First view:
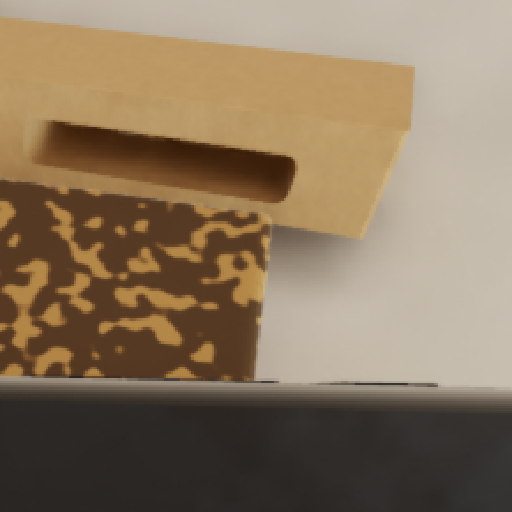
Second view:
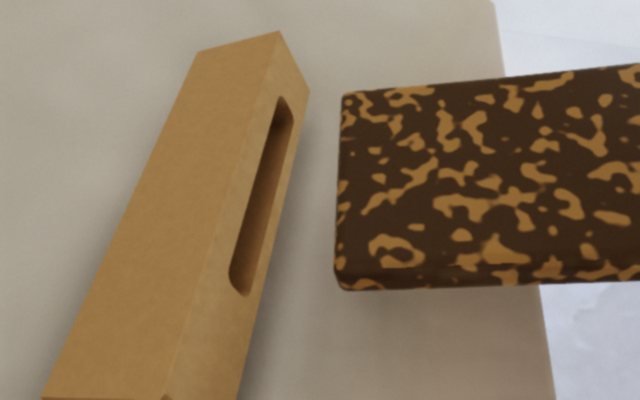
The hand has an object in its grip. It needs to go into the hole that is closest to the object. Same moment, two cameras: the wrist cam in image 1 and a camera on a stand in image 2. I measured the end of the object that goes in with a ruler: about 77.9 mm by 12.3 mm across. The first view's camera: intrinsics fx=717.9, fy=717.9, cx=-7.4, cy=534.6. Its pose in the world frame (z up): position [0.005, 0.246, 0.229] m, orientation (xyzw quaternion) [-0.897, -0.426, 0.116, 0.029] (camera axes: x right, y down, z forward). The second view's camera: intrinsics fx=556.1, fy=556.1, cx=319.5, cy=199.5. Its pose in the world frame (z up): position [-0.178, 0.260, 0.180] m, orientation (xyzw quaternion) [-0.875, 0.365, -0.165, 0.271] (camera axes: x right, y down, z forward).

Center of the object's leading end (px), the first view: (124, 206)
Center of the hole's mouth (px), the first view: (152, 160)
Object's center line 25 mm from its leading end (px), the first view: (109, 278)
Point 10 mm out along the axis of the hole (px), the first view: (144, 177)
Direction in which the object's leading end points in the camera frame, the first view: [0.23, -0.91, 0.36]
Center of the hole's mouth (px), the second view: (265, 186)
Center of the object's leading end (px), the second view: (338, 179)
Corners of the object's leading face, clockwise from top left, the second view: (340, 90), (343, 114), (335, 292), (330, 270)
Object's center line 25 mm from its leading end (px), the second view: (419, 173)
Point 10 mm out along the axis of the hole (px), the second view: (292, 182)
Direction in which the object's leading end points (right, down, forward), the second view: [-0.99, 0.06, 0.15]
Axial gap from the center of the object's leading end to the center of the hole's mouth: 26.3 mm
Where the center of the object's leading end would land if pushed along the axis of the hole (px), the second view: (264, 189)
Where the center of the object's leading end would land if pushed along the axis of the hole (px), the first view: (147, 158)

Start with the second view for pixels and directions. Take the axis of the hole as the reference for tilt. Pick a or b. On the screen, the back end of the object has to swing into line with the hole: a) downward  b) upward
b

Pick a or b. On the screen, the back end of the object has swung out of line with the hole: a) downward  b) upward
a

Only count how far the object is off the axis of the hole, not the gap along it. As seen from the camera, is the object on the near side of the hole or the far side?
near

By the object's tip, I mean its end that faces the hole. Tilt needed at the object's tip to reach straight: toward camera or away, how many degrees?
Away, 13.3°

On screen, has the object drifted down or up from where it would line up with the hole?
Down

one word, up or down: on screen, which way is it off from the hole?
down

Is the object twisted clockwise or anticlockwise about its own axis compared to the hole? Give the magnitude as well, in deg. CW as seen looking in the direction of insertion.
Clockwise, 2.7 degrees

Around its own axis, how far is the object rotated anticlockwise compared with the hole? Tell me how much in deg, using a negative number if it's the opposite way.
-2.7

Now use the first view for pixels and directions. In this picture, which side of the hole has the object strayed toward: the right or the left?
It has strayed toward the left.
